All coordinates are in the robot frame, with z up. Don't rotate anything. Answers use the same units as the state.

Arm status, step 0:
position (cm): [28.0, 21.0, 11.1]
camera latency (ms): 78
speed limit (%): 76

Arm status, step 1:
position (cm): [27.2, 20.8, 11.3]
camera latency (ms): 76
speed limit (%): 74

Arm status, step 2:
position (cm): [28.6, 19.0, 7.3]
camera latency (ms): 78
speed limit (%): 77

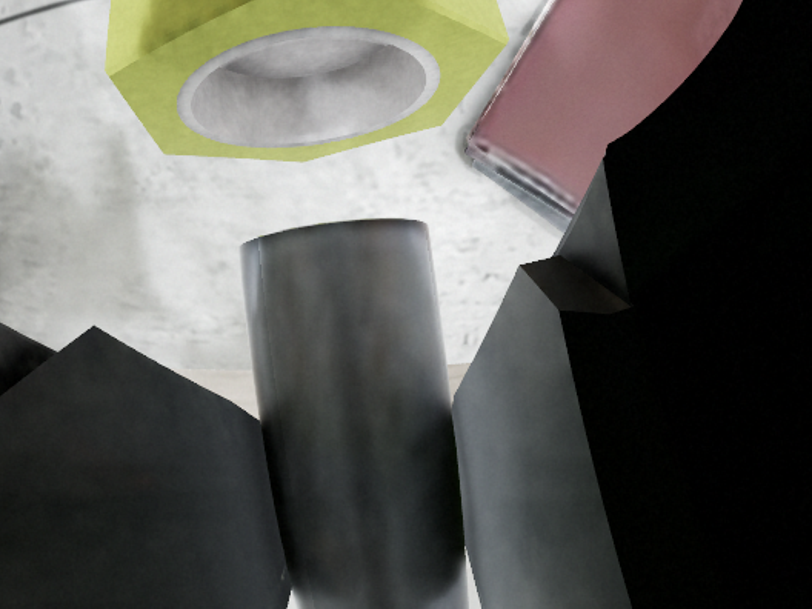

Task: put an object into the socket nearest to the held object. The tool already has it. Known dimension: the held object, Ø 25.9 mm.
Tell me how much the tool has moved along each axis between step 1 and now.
[1.4, -1.8, -4.0]
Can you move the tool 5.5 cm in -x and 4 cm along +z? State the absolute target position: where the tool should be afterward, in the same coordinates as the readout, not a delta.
[23.1, 19.0, 11.3]
